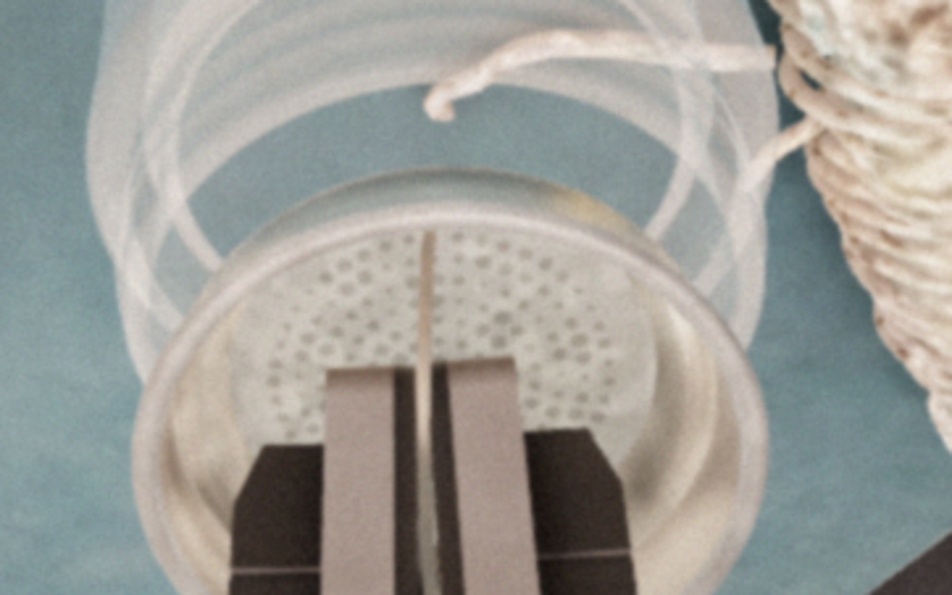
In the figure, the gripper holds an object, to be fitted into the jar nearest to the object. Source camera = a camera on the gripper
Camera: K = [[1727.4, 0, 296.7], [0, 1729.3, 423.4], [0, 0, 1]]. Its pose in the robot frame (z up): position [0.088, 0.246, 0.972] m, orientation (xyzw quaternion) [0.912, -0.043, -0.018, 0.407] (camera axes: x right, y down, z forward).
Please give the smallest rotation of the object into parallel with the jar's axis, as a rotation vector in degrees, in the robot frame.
[12, 1, 0]
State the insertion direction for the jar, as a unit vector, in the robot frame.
[0.00, 0.00, -1.00]
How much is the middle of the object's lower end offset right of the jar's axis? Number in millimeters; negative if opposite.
-0.4
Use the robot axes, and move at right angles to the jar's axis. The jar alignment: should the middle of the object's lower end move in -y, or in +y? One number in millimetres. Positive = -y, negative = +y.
-0.6
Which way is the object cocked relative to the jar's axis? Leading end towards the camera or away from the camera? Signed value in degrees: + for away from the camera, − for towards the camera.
12
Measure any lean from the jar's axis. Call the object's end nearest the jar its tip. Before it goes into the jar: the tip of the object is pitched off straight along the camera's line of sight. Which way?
Away from the lens
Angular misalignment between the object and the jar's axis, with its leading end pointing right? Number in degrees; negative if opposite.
1
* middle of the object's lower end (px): (440, 379)
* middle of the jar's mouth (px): (440, 324)
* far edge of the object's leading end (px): (454, 563)
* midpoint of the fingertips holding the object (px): (427, 498)
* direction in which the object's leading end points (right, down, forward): [0.03, -0.59, 0.81]
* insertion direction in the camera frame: [0.00, -0.74, 0.67]
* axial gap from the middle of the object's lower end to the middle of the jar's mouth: 6.3 mm
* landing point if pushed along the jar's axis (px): (436, 329)
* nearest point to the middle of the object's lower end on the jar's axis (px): (444, 375)
